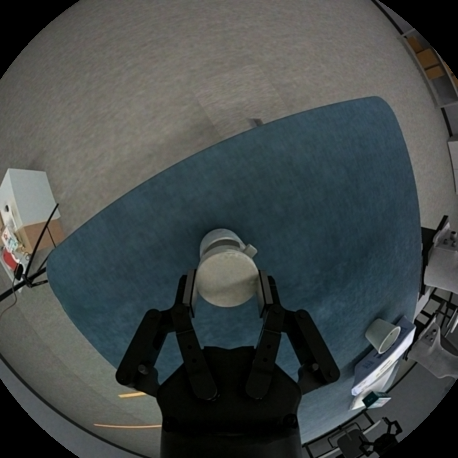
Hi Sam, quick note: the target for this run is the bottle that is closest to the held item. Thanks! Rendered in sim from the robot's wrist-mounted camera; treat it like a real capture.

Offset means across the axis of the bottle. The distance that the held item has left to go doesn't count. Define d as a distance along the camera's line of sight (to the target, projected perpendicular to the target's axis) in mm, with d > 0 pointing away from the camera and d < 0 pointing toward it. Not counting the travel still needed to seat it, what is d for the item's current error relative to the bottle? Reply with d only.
7

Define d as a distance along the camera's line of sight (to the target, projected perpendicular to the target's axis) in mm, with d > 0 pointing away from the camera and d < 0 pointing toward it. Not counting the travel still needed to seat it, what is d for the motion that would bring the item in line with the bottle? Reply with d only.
-7

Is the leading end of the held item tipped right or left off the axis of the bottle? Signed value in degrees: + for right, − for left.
7

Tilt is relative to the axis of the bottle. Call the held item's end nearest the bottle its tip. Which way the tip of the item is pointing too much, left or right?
It points too much to the right.

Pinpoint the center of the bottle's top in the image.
[225, 262]

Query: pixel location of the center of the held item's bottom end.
[226, 271]

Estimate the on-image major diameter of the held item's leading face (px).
57 px

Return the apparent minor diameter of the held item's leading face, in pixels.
50 px

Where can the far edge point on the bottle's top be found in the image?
[233, 283]

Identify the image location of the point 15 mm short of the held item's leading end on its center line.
[227, 279]

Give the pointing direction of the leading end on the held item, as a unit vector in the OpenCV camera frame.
[-0.03, -0.25, 0.97]

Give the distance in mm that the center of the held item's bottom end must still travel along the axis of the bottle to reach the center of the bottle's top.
Hard to tell at this size: roughly 0 to 18 mm. A closer look would help.

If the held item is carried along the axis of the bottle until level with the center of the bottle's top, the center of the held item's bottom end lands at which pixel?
[225, 269]
